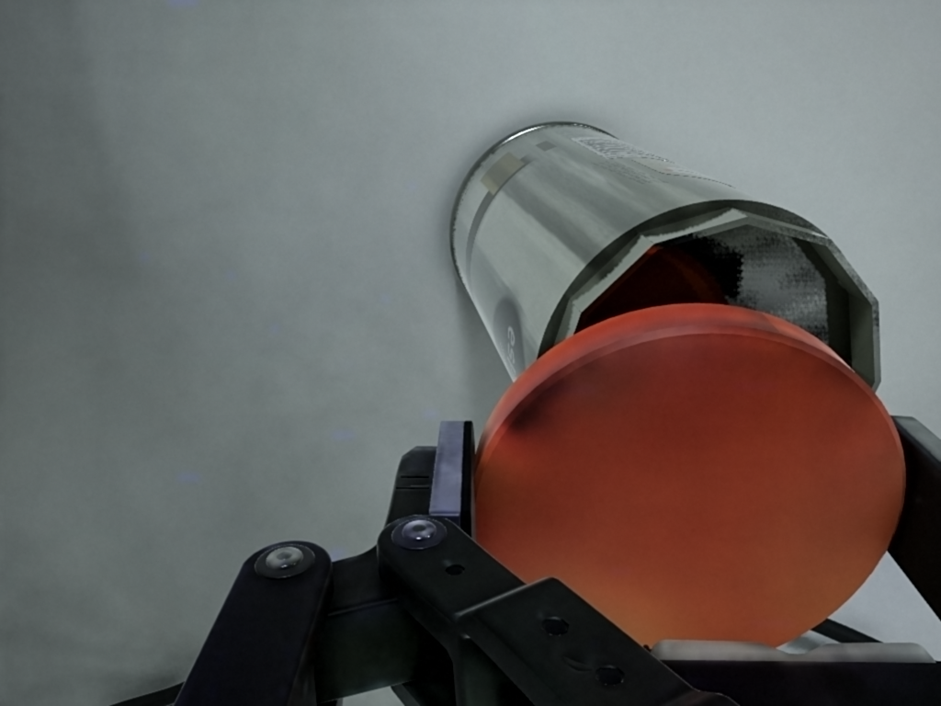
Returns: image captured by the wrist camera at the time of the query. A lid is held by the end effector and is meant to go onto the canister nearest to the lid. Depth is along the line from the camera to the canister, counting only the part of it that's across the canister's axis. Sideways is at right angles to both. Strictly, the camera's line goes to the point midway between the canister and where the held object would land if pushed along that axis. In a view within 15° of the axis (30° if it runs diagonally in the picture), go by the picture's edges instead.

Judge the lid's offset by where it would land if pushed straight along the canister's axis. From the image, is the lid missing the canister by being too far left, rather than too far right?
Yes
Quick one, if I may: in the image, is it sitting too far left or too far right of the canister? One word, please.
left
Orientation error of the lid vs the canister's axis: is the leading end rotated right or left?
right
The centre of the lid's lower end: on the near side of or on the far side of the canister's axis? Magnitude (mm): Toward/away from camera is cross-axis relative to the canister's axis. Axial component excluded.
far side, 0.9 mm
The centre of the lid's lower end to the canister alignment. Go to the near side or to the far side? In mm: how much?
near side, 0.9 mm
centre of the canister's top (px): (721, 390)
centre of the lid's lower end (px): (672, 486)
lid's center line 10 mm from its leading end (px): (683, 521)
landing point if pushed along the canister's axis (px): (648, 454)
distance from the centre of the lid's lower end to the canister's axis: 19.4 mm
